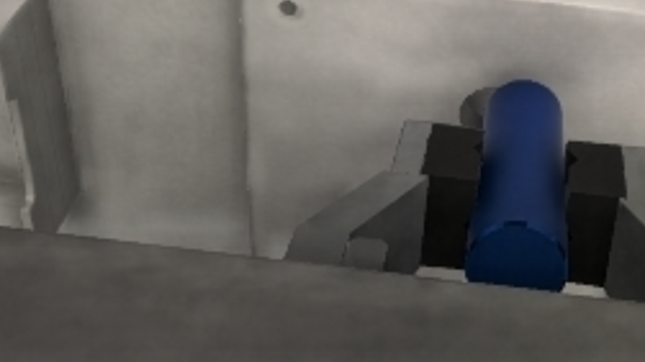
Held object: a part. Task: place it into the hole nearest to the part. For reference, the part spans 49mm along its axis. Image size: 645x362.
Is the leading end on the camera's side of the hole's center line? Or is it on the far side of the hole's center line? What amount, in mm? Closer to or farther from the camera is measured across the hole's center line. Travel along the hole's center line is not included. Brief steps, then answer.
Leading end at (523, 115), hole at (499, 117)
Gap along the axis ≈ 5.7 mm
Pushed straight in, it lands at (524, 95)
Its miss has a component of 24.1 px towards the camera
Scale that way ≈ 3.45 px/mm
Offset = 24.1 / 3.45 = 7.0 mm
Answer: camera's side, 7.0 mm
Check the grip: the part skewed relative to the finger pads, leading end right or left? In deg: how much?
0°
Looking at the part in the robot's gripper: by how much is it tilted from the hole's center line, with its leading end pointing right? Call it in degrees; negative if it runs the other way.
0
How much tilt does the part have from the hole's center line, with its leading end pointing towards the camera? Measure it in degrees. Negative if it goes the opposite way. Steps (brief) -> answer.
Leading end at (523, 115)
30 mm back along its center line: (519, 199)
If it were straight, that would be at (516, 242)
The difference has a component of 36.0 px towards the camera
At about 3.86 px/mm, that's 36.0 / 3.86 = 9.3 mm
Its rear end leans asin(9.3 / 30) = 18° that way, so its leading end points away from the camera
Answer: -18
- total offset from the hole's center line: 8.7 mm
